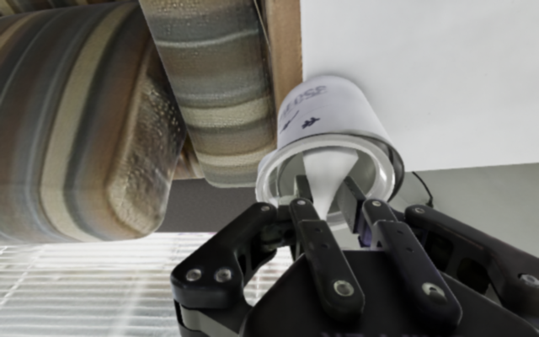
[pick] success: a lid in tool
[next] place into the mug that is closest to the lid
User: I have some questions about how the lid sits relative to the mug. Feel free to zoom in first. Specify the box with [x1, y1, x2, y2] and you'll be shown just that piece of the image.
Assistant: [210, 27, 520, 337]
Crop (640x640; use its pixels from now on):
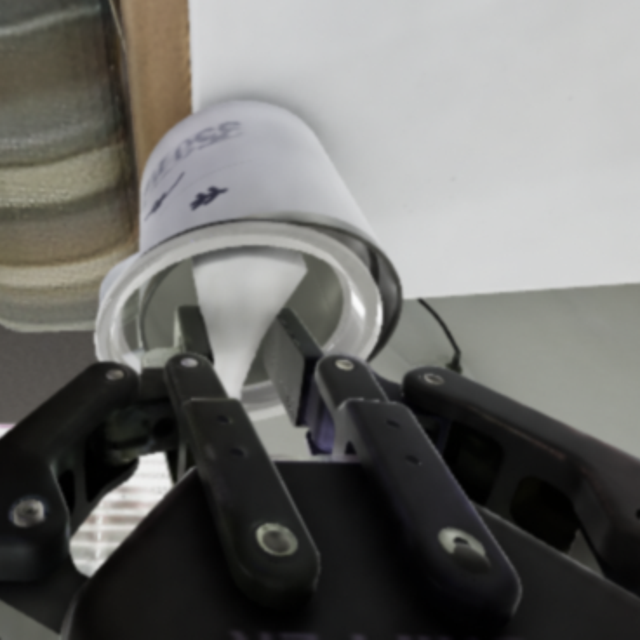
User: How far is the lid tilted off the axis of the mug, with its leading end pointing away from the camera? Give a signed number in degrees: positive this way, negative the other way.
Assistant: -1
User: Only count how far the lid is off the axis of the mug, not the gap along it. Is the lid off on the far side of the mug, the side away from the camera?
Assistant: No
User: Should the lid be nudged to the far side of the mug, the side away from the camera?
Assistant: Yes
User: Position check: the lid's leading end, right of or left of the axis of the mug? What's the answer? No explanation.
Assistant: left
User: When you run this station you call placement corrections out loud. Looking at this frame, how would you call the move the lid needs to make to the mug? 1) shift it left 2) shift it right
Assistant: 2
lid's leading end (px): [229, 321]
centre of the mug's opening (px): [266, 328]
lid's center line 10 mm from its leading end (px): [234, 343]
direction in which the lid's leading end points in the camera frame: [0.02, -0.68, 0.73]
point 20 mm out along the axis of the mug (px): [277, 373]
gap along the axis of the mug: 2.0 mm
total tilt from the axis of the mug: 2°
